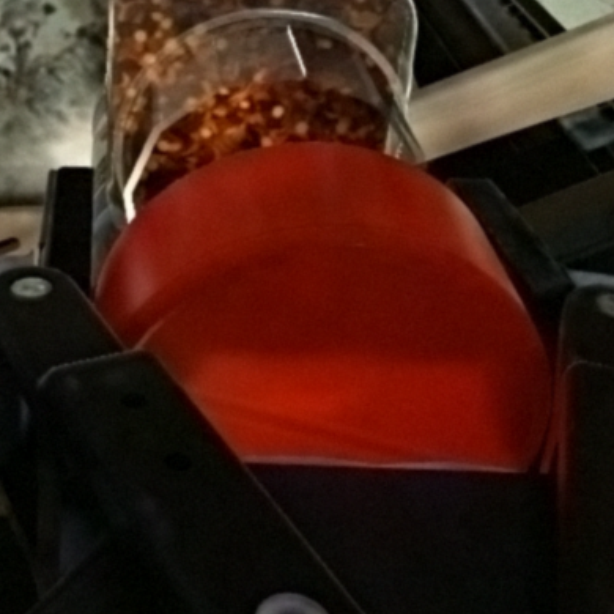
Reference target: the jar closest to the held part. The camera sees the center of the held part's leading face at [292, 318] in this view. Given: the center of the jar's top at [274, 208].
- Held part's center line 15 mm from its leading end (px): [308, 391]
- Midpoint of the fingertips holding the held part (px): [258, 218]
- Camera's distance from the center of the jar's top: 16.8 cm
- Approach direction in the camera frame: [0.04, -0.48, 0.88]
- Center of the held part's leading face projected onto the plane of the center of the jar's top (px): [268, 211]
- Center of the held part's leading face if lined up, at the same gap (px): [299, 315]
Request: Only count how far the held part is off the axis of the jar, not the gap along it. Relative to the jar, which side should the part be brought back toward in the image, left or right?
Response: Right
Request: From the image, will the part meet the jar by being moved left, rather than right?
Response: No
